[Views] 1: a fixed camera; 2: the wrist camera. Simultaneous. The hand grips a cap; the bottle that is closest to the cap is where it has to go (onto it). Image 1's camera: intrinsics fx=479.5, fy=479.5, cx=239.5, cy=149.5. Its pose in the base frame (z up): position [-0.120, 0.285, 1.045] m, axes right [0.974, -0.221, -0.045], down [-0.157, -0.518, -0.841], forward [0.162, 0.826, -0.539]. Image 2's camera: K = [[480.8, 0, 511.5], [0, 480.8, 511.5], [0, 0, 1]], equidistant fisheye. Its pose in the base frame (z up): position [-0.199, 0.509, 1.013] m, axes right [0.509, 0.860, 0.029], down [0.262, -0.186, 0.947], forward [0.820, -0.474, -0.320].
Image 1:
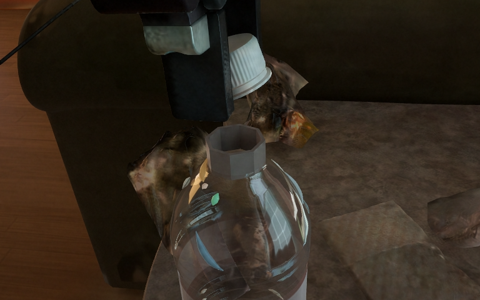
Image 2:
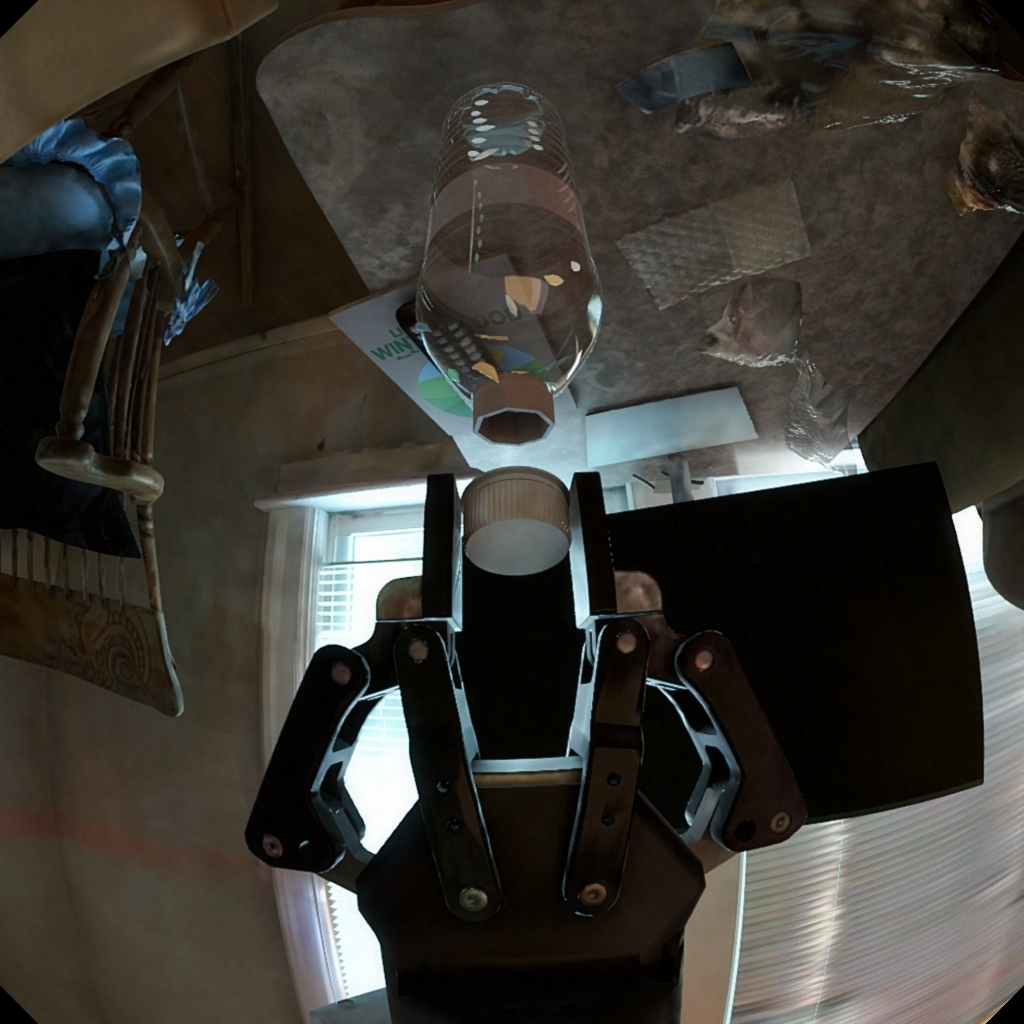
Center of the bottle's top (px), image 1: [234, 138]
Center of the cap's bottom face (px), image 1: [233, 87]
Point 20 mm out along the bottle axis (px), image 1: [232, 93]
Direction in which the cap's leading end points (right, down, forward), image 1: [0.35, 0.84, 0.42]
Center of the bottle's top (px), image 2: [513, 428]
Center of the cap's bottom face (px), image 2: [515, 502]
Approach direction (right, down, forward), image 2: [-0.03, -0.95, 0.32]
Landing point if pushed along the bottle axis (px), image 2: [513, 429]
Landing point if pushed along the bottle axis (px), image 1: [236, 139]

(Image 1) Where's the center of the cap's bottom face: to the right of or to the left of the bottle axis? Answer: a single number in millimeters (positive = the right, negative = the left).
0.5

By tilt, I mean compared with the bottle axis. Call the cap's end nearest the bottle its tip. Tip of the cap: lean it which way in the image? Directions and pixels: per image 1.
Left

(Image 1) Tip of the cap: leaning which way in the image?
Right

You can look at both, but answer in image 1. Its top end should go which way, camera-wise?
Toward the camera.

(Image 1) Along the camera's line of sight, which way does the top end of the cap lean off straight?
Away from the camera

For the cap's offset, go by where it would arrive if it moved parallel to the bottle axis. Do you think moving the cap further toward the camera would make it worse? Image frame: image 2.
No

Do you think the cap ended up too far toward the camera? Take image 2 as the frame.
No
